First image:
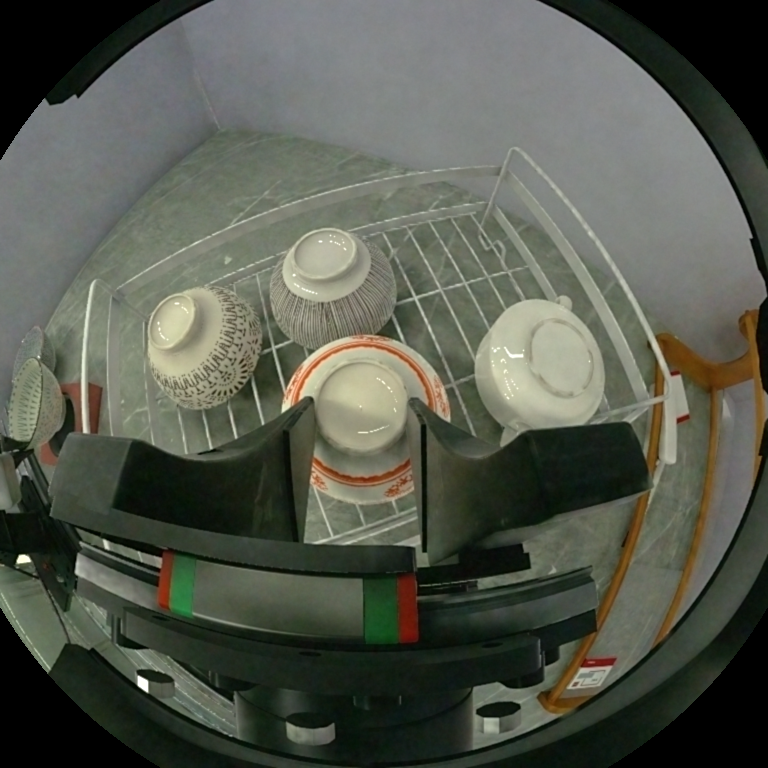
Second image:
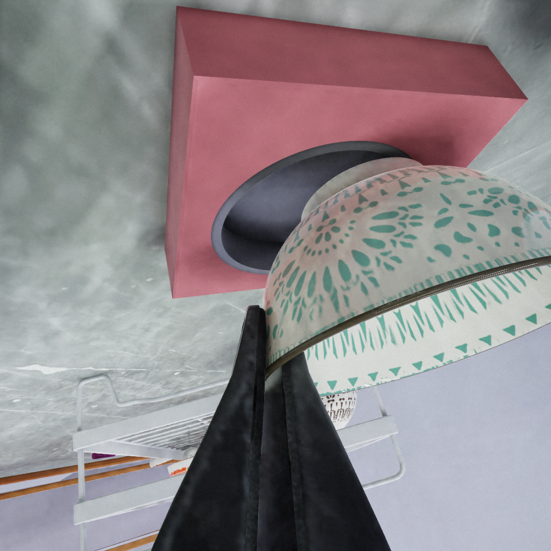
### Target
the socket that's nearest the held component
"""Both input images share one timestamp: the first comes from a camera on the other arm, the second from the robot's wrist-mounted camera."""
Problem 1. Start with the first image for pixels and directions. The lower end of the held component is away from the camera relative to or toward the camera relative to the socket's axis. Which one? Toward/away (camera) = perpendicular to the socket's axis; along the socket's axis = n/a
Away
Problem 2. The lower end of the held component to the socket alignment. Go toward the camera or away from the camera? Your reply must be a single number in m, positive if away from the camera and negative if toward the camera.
-0.0138
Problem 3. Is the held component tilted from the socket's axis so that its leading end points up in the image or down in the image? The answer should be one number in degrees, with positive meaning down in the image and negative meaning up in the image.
0
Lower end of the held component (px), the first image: [57, 412]
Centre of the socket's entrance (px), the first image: [60, 424]
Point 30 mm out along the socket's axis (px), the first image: [44, 420]
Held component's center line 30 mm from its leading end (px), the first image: [41, 407]
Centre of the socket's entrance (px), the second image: [316, 221]
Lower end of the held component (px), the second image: [363, 203]
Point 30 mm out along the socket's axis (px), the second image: [338, 284]
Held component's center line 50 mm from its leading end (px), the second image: [410, 315]
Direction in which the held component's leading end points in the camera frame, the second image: [-0.24, -0.87, 0.43]
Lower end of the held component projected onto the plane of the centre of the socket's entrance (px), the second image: [362, 201]
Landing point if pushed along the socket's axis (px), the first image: [57, 412]
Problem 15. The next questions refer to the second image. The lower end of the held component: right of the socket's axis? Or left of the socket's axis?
Right
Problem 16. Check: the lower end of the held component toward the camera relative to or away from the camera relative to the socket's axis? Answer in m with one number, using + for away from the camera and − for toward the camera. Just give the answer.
-0.0008
